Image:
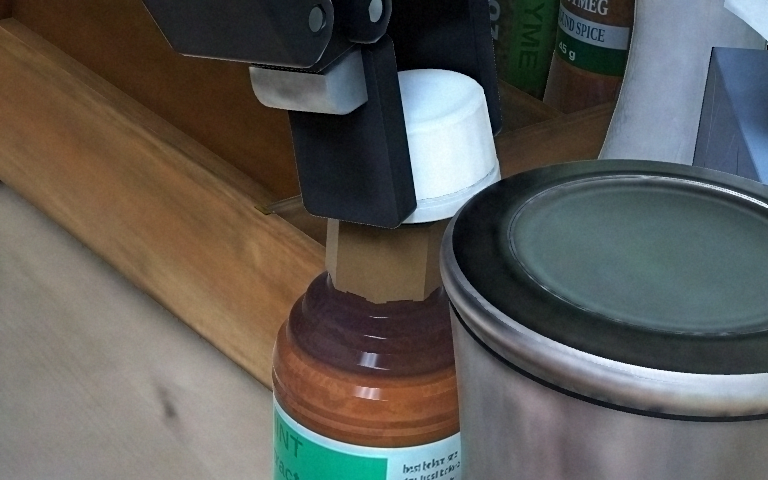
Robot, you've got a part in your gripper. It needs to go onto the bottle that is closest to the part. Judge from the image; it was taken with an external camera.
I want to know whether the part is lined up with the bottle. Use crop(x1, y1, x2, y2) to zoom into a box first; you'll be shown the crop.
crop(300, 20, 610, 330)
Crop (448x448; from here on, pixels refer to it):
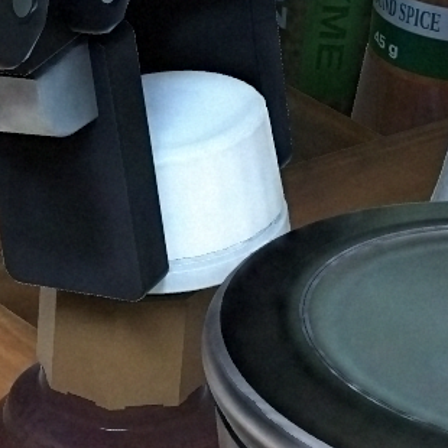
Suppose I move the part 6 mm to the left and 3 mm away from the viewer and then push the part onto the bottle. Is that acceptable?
No. Tilt the part's tail end 11° to the right, pivoting on its bottom. Then make that move, and push it straight on.
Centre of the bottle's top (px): [132, 261]
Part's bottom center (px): [179, 240]
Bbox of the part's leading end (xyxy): [68, 190, 289, 295]
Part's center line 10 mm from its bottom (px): [169, 174]
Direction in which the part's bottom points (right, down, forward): [0.13, 0.87, 0.47]
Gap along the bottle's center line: 5 mm
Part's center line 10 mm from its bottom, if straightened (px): [184, 173]
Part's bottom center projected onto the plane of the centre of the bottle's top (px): [176, 274]
